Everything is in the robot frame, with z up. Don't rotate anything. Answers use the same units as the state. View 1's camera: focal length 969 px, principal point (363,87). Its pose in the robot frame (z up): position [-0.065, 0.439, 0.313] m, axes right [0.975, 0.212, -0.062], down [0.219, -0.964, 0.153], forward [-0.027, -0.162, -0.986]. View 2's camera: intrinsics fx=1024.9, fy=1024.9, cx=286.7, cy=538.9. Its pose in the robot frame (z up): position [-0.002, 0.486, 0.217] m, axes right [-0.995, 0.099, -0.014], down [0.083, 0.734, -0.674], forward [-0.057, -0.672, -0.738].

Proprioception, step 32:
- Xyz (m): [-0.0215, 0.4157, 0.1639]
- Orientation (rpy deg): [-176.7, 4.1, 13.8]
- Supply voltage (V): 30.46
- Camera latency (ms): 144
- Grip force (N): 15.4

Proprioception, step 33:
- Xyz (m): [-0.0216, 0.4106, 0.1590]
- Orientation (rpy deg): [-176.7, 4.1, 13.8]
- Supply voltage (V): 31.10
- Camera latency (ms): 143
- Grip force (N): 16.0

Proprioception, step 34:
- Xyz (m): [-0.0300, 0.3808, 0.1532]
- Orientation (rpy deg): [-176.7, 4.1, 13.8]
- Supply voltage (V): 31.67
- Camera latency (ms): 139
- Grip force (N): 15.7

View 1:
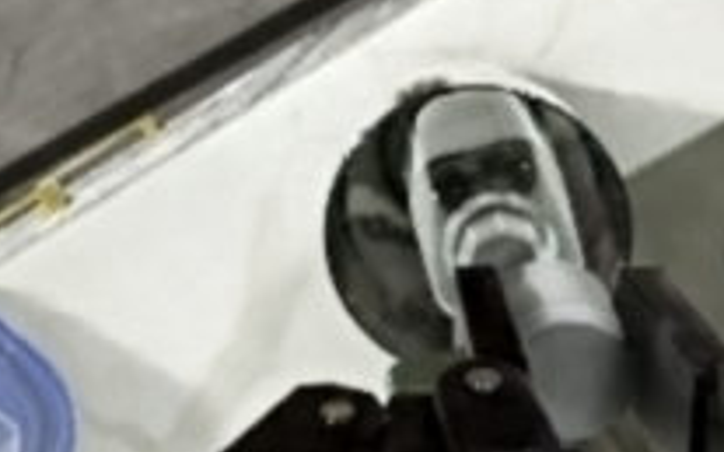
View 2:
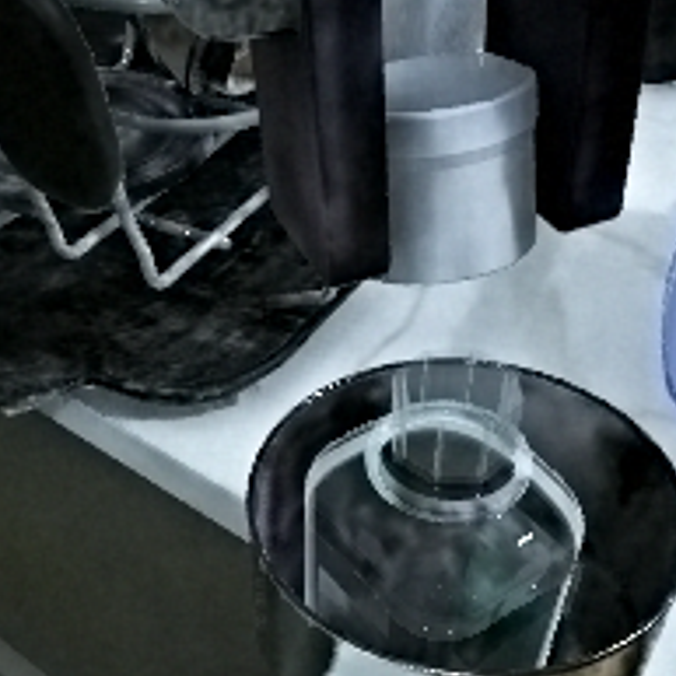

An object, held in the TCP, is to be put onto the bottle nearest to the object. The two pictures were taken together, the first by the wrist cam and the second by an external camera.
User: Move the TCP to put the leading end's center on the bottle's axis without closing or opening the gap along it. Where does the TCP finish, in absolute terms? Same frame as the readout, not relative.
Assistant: [-0.0351, 0.3800, 0.1532]

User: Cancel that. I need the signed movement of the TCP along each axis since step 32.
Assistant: [-0.0085, -0.0349, -0.0107]
